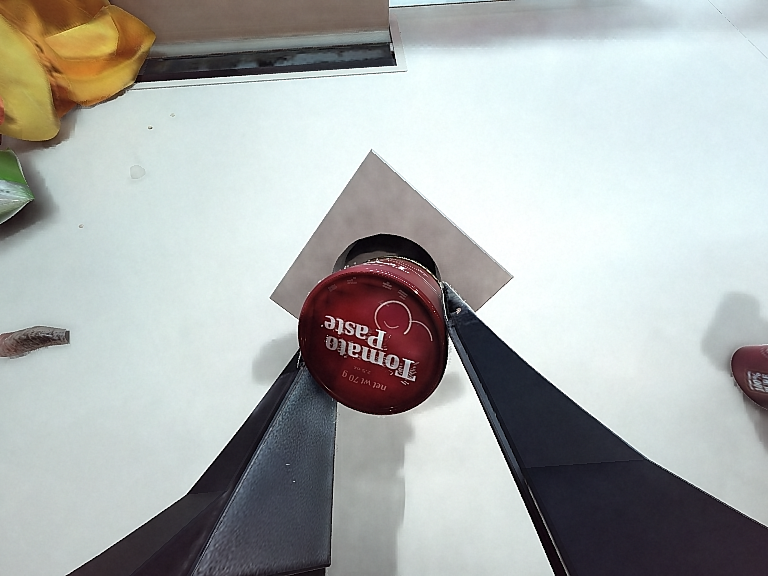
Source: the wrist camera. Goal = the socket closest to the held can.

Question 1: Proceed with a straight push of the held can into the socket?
Not yet. Swing the held can's rear end 10° to the right and 4° further from the camera, pivoting on its leading end. Shift the held can 5 mm to the left and 8 mm nearer to the camera. Then guide it straight in.
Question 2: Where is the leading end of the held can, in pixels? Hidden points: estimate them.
(391, 311)
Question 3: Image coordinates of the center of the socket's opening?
(386, 290)
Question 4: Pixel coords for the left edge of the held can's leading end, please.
(341, 297)
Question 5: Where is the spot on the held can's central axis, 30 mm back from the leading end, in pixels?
(373, 336)
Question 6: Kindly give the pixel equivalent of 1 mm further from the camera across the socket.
1.9
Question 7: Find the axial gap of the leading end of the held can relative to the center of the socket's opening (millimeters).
7 mm
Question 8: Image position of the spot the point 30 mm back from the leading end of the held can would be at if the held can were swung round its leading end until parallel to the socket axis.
(386, 345)
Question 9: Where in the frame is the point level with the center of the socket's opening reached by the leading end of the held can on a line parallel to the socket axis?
(392, 306)
